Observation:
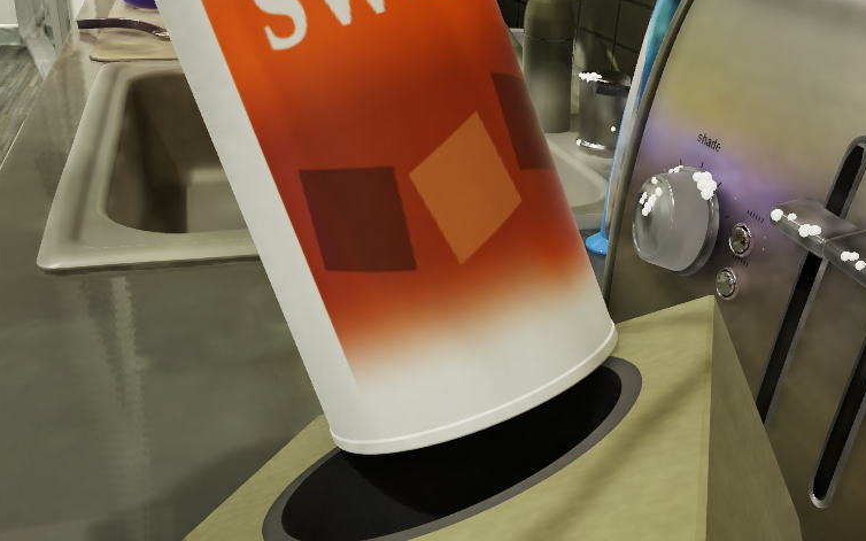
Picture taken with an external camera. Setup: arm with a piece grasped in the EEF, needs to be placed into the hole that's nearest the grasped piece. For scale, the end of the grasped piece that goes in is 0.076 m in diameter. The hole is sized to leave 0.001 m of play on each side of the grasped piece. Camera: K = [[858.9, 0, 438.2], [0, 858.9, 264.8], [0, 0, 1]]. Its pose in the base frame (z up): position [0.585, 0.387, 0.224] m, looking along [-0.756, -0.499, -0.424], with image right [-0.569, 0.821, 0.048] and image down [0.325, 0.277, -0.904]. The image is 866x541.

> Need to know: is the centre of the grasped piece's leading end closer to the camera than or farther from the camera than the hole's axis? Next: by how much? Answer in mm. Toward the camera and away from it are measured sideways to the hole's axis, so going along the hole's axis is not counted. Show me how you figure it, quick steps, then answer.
Leading end at [473, 381], hole at [449, 441]
Gap along the axis ≈ 1.8 mm
Pushed straight in, it lands at [476, 387]
Its miss has a component of 38.3 px farther from the camera
Scale that way ≈ 1.17 px/mm
Offset = 38.3 / 1.17 = 32.7 mm
Answer: farther, 32.7 mm

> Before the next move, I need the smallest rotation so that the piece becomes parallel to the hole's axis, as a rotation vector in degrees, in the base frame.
[2, 0, 0]

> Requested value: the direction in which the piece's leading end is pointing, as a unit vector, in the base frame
[0.00, 0.48, -0.88]

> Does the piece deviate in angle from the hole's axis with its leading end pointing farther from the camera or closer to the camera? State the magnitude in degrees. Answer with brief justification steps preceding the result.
If it were straight, the piece would be seen about 76° from end-on
It's seen about 74° from end-on
Its back end leans 76 - 74 = 2° closer to the camera, so its leading end points farther from the camera
Answer: farther, 2°

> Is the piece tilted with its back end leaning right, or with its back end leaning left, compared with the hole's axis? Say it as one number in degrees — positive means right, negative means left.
1

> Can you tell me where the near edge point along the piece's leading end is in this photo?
[496, 425]

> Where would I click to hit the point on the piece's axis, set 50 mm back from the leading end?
[403, 197]

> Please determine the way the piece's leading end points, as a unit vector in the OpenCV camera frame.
[0.35, 0.93, 0.13]

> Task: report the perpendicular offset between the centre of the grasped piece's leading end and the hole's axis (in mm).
34.3 mm
